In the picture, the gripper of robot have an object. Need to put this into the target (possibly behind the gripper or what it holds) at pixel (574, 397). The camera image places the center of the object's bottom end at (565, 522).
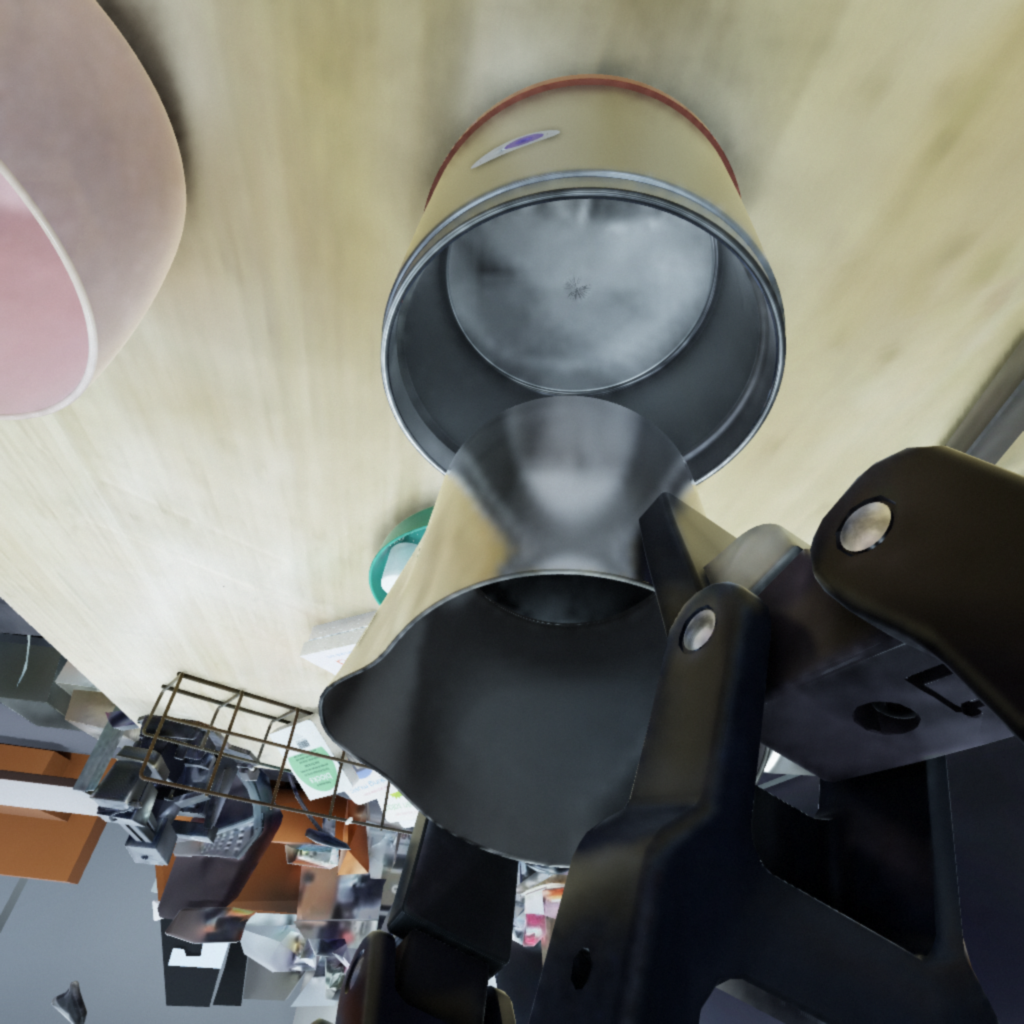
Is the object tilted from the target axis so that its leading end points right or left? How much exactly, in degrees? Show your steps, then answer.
Leading end at (565, 522)
50 mm back along its center line: (564, 618)
If it were straight, that would be at (561, 677)
The difference has a component of 2.2 px right
At about 4.15 px/mm, that's 2.2 / 4.15 = 0.5 mm
Its tail end leans asin(0.5 / 50) = 1° that way, so its leading end points left
Final answer: Left, 1°
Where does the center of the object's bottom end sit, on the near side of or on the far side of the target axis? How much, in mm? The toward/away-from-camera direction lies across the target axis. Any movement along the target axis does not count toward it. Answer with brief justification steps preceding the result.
Leading end at (565, 522), target at (574, 397)
Gap along the axis ≈ 22.1 mm
Pushed straight in, it lands at (567, 470)
Its miss has a component of 72.7 px to the far side
Scale that way ≈ 2.34 px/mm
Offset = 72.7 / 2.34 = 31.1 mm
Final answer: Far side, 31.1 mm
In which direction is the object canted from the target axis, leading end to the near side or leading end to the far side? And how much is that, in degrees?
Far side, 26°
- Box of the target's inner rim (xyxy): [389, 197, 777, 513]
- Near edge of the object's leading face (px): (567, 394)
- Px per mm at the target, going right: 3.5
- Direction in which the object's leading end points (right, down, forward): [0.09, -0.43, 0.90]
